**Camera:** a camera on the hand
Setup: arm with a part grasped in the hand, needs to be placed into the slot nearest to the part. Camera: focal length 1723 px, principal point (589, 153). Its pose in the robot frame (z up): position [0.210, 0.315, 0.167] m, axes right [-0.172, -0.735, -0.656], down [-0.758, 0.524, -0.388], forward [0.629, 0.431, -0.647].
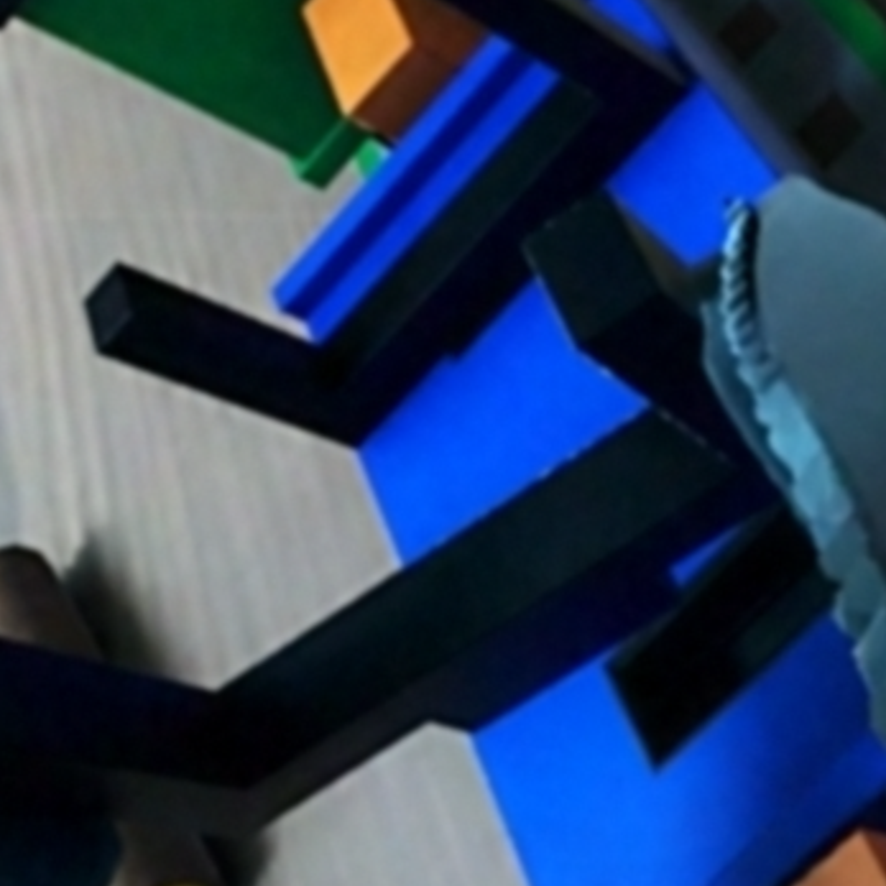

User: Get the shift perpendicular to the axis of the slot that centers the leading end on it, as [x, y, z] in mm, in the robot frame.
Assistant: [2.5, -2.8, 0.0]
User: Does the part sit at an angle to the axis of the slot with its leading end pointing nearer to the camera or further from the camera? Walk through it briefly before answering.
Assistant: Leading end at (570, 628)
30 mm back along its center line: (368, 543)
If it were straight, that would be at (272, 534)
The difference has a component of 78.4 px nearer to the camera
At about 9.34 px/mm, that's 78.4 / 9.34 = 8.4 mm
Its back end leans asin(8.4 / 30) = 16° that way, so its leading end points further from the camera
Final answer: further
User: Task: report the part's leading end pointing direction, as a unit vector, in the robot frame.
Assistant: [0.13, 0.25, -0.96]
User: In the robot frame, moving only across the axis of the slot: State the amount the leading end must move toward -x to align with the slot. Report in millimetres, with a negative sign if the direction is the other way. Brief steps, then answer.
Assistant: Move toward the bottom of the picture ≈ -3.7 mm, along [-0.80, 0.60, 0.00]
Move further from the camera ≈ -0.7 mm, along [0.60, 0.80, 0.00]
x: -3.7 × -0.8 + -0.7 × 0.6 = 2.5 mm
Final answer: -2.5
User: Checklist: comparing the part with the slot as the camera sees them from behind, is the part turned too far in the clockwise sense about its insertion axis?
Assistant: Yes
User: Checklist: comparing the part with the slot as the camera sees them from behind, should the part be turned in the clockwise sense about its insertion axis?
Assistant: No
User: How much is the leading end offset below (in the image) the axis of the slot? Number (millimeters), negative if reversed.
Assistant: 3.7
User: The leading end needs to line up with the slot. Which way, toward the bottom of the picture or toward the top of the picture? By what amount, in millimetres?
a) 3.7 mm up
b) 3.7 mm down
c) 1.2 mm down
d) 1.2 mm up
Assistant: a
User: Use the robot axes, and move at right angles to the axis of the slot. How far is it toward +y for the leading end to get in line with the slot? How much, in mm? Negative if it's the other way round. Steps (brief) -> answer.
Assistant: Move toward the bottom of the picture ≈ -3.7 mm, along [-0.80, 0.60, 0.00]
Move further from the camera ≈ -0.7 mm, along [0.60, 0.80, 0.00]
y: -3.7 × 0.6 + -0.7 × 0.8 = -2.8 mm
Final answer: -2.8
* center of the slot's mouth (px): (720, 628)
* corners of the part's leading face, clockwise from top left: (454, 651), (652, 523), (693, 605), (487, 735)
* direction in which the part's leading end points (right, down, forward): [0.42, 0.41, 0.81]
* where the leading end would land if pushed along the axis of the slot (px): (700, 669)
